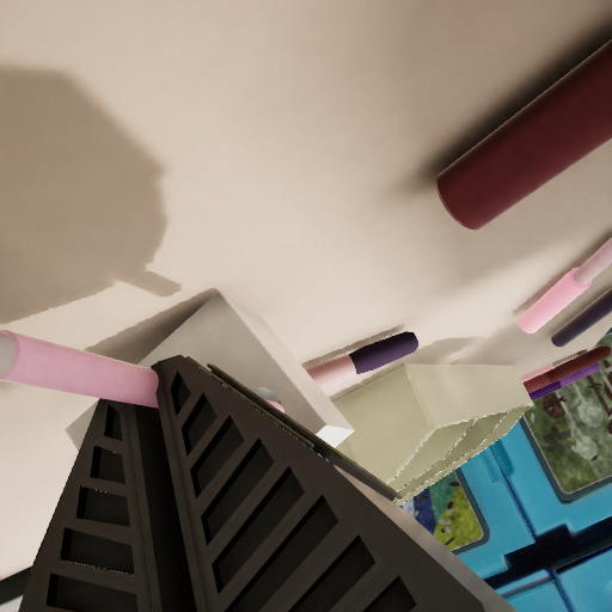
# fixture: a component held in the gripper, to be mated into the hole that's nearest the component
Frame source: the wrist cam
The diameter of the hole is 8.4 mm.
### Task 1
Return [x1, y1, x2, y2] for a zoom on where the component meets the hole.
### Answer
[210, 330, 370, 490]
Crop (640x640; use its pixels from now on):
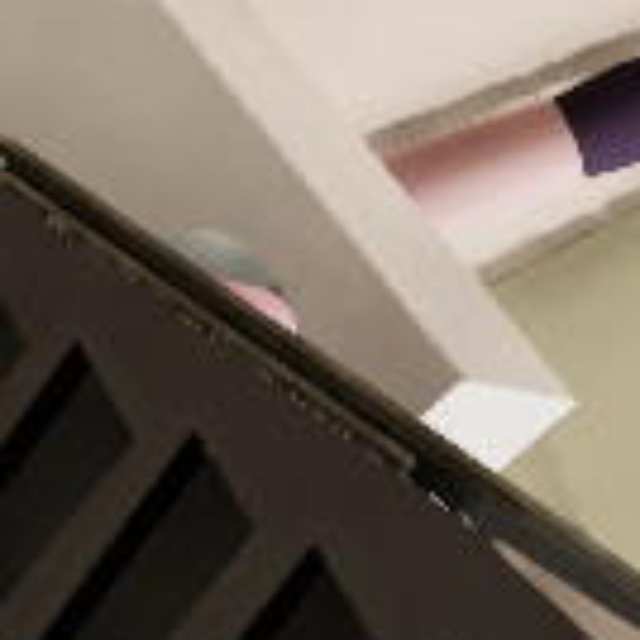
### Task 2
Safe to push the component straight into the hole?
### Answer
Not yet. Swing the component's back end 6° toward the viewer, pivoting on its leading end. Move the component 4.8 mm away from the viewer. Then guide it straight in.
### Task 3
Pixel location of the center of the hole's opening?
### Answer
(197, 322)
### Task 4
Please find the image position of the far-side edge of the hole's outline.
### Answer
(113, 306)
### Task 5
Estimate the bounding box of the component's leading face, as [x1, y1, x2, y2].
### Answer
[210, 290, 303, 391]
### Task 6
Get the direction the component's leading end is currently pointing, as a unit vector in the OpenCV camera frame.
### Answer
[0.34, 0.24, 0.91]
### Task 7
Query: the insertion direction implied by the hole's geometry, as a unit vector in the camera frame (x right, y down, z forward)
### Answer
[0.25, 0.21, 0.95]
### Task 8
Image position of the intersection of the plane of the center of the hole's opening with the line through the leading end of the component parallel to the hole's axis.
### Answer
(294, 347)
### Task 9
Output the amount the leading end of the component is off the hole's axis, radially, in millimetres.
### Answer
4.8
